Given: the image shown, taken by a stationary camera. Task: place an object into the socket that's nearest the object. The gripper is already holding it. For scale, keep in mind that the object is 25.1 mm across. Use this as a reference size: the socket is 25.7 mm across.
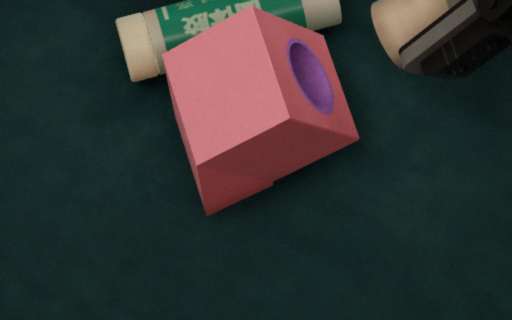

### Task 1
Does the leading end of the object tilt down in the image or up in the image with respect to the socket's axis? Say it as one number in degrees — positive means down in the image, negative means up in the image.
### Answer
-1

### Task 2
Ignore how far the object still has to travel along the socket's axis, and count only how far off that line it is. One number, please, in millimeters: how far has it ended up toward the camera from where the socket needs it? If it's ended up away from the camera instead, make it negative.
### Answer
-5 mm
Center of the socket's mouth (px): (310, 76)
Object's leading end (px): (389, 36)
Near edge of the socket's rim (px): (298, 82)
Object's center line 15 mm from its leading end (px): (427, 17)
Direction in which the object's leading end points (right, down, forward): [-0.83, 0.39, 0.40]
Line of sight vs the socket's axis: 68°

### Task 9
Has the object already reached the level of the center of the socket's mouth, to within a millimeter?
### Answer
No
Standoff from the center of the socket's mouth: 30 mm
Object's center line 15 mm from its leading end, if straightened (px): (427, 16)
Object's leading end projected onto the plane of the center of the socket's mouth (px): (315, 74)
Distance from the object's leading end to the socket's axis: 5 mm
